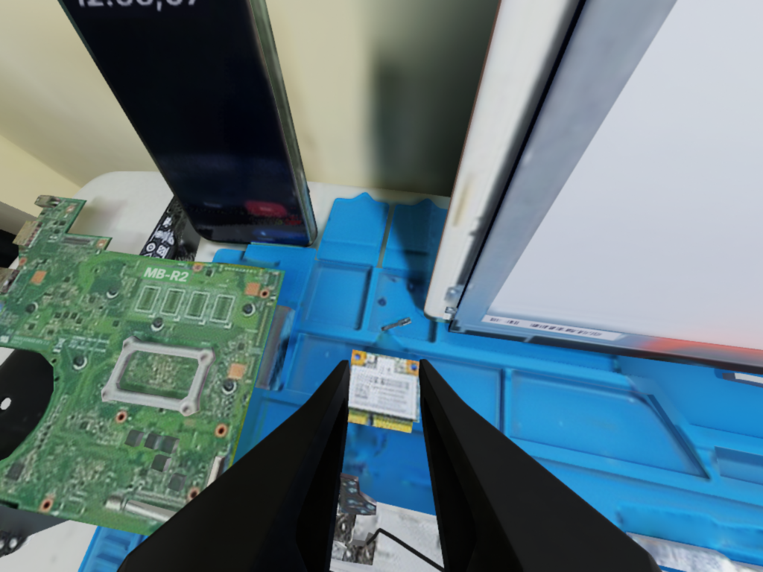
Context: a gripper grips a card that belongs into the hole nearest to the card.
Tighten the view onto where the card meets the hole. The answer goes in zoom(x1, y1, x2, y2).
zoom(120, 112, 580, 572)
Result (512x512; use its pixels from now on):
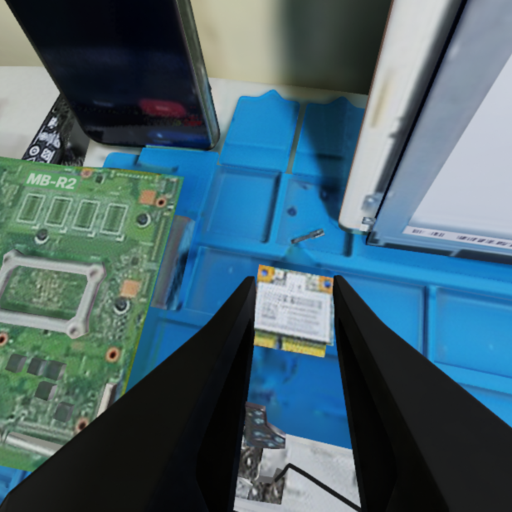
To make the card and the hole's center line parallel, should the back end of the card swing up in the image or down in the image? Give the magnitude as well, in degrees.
Hard to tell from this view: probably between 10 deg down and 40 deg down. A closer look or another angle would help.
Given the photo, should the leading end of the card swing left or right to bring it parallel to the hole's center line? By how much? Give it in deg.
Can't tell exactly from this view: probably between 22 deg left and 10 deg right. A closer look or another angle would help.
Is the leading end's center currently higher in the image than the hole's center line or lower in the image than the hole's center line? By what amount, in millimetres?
Lower, 4.0 mm
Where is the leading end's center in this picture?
[292, 309]
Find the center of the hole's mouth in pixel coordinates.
[301, 297]
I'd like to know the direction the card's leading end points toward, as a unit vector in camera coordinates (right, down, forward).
[0.02, 0.55, 0.83]
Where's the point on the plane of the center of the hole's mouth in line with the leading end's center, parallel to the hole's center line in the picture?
[296, 307]
